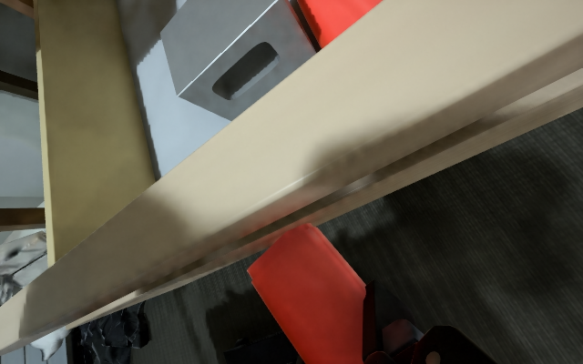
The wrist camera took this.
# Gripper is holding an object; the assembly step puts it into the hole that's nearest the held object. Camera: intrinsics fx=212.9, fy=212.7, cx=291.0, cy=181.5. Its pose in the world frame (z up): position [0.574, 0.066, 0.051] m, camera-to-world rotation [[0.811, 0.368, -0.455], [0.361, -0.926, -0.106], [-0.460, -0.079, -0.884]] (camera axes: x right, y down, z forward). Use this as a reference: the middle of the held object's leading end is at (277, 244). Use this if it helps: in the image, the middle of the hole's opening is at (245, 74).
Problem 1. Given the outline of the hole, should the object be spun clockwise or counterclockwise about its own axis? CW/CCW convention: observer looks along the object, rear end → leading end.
counterclockwise
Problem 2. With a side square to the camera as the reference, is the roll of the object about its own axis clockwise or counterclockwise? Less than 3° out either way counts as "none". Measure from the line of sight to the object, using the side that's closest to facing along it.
counterclockwise
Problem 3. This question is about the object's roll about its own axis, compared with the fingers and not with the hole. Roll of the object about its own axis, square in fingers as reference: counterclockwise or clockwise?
clockwise
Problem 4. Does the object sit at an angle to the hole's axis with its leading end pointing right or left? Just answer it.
left
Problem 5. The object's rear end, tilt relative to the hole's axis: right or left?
right
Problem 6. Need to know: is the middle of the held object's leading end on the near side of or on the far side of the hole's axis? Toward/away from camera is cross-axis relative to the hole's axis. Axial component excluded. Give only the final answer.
far side
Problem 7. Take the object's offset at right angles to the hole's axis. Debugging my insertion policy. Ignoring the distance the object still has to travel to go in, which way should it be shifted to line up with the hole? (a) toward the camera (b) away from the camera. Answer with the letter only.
a
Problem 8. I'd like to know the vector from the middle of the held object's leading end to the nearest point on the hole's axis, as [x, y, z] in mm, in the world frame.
[14.1, 15.3, 4.0]
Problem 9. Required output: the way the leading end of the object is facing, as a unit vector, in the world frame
[-0.93, 0.38, 0.01]
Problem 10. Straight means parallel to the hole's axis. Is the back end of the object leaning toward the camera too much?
Yes
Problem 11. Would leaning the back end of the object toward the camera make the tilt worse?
Yes
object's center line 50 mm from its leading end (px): (342, 331)
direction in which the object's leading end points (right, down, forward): [-0.62, -0.69, 0.37]
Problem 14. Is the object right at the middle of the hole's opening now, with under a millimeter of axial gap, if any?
no
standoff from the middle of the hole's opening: 102.4 mm
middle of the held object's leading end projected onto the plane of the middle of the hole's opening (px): (226, 96)
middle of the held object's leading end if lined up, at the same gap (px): (306, 232)
